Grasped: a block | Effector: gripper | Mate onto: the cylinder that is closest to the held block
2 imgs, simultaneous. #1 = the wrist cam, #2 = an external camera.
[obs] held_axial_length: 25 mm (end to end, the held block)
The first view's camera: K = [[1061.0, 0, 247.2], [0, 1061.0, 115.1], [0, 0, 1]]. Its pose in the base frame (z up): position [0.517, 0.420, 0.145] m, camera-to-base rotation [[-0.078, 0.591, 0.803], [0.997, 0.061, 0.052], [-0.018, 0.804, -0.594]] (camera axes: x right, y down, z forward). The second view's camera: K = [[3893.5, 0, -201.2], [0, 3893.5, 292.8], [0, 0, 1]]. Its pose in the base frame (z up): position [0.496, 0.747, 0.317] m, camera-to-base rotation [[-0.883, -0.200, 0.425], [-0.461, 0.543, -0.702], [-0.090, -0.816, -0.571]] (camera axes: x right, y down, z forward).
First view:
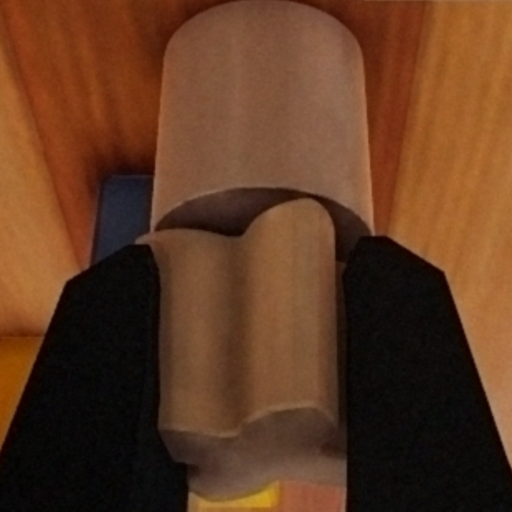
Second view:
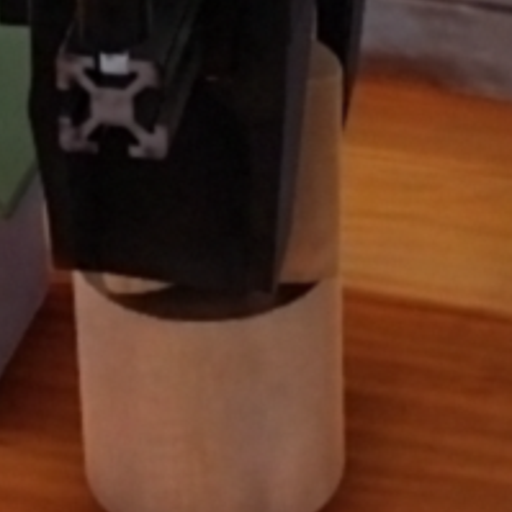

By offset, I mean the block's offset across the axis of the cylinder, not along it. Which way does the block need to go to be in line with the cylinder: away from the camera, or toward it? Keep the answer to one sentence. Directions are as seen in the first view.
It needs to go away from the camera.
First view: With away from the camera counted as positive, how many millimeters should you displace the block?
0.8 mm
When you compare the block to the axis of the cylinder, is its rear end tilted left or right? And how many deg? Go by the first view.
Left, 1°
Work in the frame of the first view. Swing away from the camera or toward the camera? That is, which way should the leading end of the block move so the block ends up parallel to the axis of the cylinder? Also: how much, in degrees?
Toward, 1°
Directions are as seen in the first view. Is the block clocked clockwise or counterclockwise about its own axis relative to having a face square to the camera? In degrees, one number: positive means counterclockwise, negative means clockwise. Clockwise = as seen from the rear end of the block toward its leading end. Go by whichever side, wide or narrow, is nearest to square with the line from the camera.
25
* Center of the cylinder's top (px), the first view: (261, 248)
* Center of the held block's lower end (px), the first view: (261, 263)
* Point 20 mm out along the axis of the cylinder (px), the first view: (260, 398)
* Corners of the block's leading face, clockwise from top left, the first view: (128, 234), (316, 192), (385, 290), (216, 321)
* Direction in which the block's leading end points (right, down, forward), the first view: [0.03, -0.79, 0.61]
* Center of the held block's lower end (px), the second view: (211, 225)
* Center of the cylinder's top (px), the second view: (205, 243)
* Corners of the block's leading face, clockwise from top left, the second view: (86, 170), (311, 155), (342, 282), (106, 298)
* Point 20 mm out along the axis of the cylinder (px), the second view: (199, 86)
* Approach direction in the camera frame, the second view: [0.09, 0.82, 0.57]
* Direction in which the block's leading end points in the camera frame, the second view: [0.07, 0.82, 0.57]
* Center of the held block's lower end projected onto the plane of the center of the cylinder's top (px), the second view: (212, 244)
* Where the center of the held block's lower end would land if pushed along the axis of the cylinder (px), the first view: (261, 245)
